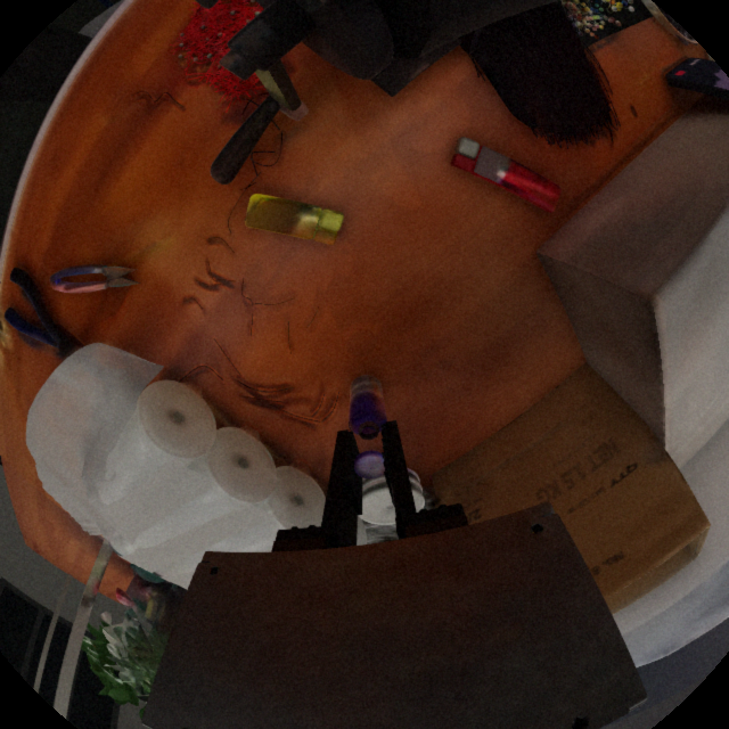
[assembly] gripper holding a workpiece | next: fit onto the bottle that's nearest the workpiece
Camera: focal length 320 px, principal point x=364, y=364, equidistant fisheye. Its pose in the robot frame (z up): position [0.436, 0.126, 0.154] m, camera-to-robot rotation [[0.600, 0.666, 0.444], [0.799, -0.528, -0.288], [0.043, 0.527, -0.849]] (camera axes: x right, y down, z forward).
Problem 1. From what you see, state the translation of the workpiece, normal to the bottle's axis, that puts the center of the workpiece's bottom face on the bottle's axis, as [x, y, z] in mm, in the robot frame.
[5.6, -3.3, 0.0]

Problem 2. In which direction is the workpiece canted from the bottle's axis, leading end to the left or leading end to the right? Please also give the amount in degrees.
2 degrees right

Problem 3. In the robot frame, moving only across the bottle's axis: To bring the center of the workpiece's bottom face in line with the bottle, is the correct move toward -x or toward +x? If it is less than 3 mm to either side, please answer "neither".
+x

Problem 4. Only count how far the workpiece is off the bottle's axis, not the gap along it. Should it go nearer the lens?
No

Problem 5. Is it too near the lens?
Yes

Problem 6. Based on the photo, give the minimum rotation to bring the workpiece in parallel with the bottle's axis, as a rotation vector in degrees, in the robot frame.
[5, 12, 0]

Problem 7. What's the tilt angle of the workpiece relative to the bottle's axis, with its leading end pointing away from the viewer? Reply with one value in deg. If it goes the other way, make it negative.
13
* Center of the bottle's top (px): x=368, y=432
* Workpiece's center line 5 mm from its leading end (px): x=370, y=466
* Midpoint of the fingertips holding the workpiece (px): x=371, y=445
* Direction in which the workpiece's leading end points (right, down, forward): [0.01, -0.33, 0.94]
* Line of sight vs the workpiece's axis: 37 degrees
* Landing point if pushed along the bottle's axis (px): x=367, y=425
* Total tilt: 13 degrees
